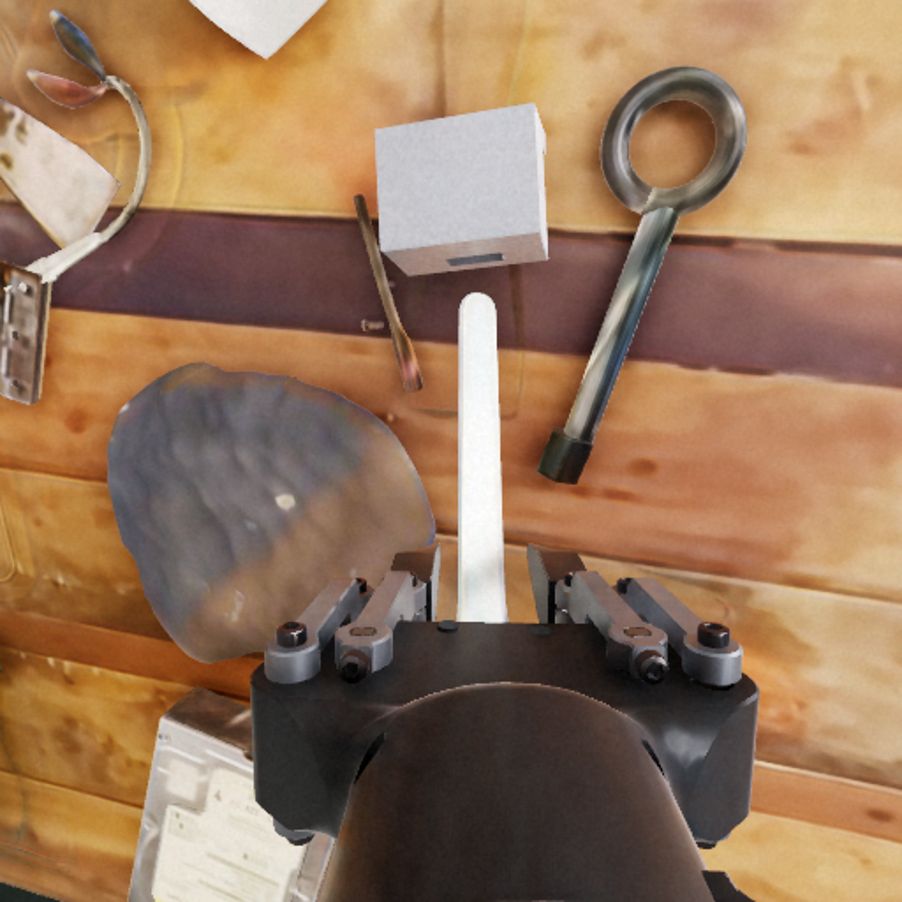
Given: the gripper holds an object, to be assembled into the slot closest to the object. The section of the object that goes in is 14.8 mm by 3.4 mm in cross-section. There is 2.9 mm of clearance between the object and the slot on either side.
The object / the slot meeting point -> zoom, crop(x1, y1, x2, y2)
crop(340, 180, 600, 440)
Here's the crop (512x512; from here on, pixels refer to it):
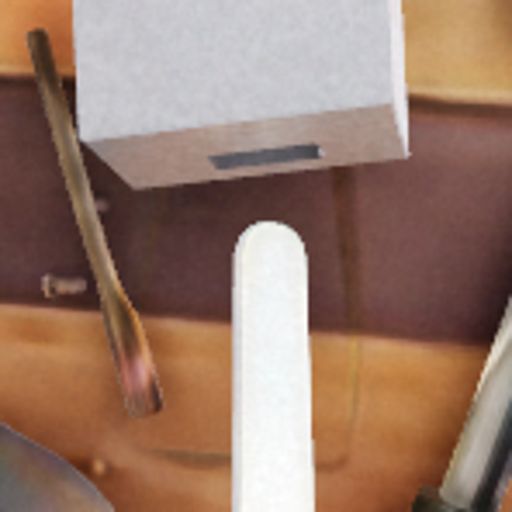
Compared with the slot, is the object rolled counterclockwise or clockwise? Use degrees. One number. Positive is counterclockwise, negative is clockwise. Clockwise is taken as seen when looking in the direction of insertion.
-39
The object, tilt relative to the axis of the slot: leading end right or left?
right
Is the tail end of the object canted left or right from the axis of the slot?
left
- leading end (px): [269, 223]
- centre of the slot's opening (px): [265, 156]
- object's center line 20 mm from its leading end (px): [271, 330]
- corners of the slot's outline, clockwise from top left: [205, 156], [317, 142], [324, 157], [217, 170]
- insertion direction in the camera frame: [-0.05, -1.00, 0.02]
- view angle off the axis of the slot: 73 degrees
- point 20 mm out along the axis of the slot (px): [271, 264]
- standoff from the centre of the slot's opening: 1.22 cm
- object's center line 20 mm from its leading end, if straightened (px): [274, 330]
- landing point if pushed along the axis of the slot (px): [266, 157]
